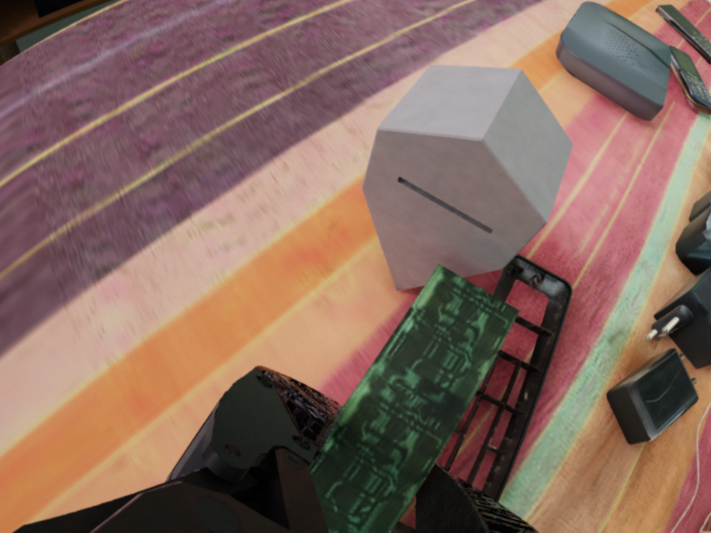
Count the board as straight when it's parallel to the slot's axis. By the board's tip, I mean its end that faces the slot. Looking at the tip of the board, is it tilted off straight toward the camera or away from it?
Toward
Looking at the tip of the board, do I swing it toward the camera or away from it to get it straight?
Away
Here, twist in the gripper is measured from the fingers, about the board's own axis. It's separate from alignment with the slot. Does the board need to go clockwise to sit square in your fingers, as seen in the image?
Yes
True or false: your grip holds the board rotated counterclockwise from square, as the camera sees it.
True
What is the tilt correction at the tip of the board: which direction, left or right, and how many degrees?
Left, 4°
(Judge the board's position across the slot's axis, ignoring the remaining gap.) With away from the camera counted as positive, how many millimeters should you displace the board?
-28 mm
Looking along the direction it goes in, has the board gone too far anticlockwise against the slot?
Yes
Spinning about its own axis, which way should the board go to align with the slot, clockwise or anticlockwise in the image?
It should go clockwise.
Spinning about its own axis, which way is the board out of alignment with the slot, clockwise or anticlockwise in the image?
It's out anticlockwise.
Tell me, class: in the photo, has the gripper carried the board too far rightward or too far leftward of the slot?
It has carried it too far rightward.
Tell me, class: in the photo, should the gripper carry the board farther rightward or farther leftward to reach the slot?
It should carry it farther leftward.
